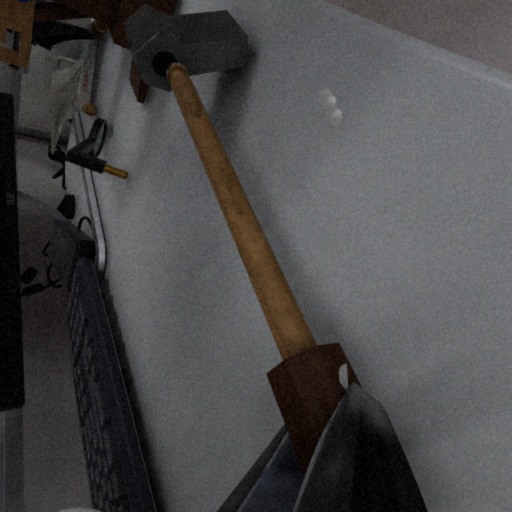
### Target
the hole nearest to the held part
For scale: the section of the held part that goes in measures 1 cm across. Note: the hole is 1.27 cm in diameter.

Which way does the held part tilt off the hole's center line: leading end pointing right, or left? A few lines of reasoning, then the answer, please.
Leading end at (174, 68)
50 mm back along its center line: (201, 129)
If it were straight, that would be at (204, 128)
The difference has a component of 3.4 px left
At about 2.42 px/mm, that's 3.4 / 2.42 = 1.4 mm
Its back end leans asin(1.4 / 50) = 2° that way, so its leading end points right
=> Right
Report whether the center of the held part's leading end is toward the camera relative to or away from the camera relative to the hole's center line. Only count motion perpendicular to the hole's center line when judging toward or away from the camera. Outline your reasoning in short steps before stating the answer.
Leading end at (174, 68), hole at (164, 64)
Gap along the axis ≈ 9.3 mm
Pushed straight in, it lands at (170, 59)
Its miss has a component of 2.2 px toward the camera
Scale that way ≈ 2.08 px/mm
Offset = 2.2 / 2.08 = 1.1 mm
=> Toward
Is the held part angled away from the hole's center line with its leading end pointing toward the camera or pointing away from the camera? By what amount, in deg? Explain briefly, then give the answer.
Leading end at (174, 68)
50 mm back along its center line: (201, 129)
If it were straight, that would be at (204, 128)
The difference has a component of 0.3 px away from the camera
At about 2.08 px/mm, that's 0.3 / 2.08 = 0.1 mm
Its back end leans asin(0.1 / 50) = 0° that way
=> 0°
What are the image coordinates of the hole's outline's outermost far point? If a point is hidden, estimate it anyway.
(170, 75)
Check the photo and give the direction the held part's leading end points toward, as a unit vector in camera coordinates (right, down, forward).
[-0.35, -0.79, 0.51]
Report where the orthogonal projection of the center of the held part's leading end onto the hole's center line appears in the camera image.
(169, 73)
